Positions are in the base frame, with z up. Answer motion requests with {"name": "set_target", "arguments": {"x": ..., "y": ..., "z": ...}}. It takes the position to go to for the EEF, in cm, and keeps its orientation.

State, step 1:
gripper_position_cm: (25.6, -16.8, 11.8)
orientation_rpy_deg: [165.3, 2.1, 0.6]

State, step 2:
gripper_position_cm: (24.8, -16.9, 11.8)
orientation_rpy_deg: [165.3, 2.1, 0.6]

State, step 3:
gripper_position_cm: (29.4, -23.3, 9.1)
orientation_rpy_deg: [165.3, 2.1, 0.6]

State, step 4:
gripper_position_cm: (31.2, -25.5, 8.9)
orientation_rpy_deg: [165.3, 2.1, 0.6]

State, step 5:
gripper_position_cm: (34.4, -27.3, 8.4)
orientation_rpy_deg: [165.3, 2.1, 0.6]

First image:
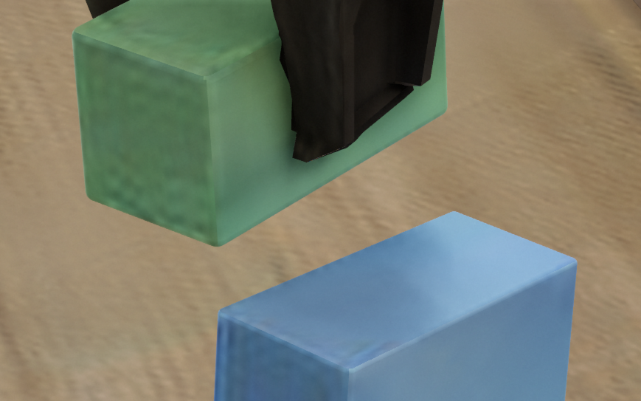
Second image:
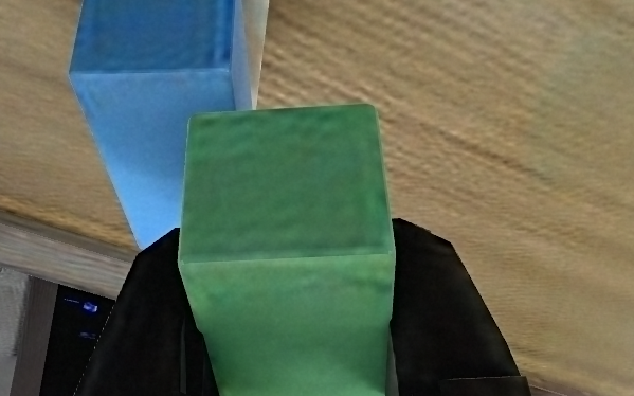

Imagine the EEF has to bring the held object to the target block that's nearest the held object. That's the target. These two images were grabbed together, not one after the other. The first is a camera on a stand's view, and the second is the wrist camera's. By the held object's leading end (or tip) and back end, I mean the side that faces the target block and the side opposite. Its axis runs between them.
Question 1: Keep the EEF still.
{"name": "set_target", "arguments": {"x": 34.4, "y": -27.3, "z": 8.4}}
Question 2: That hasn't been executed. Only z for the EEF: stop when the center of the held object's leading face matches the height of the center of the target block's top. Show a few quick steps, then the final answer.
Now at (34.4, -27.3, 8.4)
Move by (0.0, 0.0, -1.6)
x: 34.4 + 0.0 = 34.4
y: -27.3 + 0.0 = -27.3
z: 8.4 - 1.6 = 6.8
=> {"name": "set_target", "arguments": {"x": 34.4, "y": -27.3, "z": 6.8}}
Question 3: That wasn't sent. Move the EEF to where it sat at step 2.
{"name": "set_target", "arguments": {"x": 24.8, "y": -16.9, "z": 11.8}}
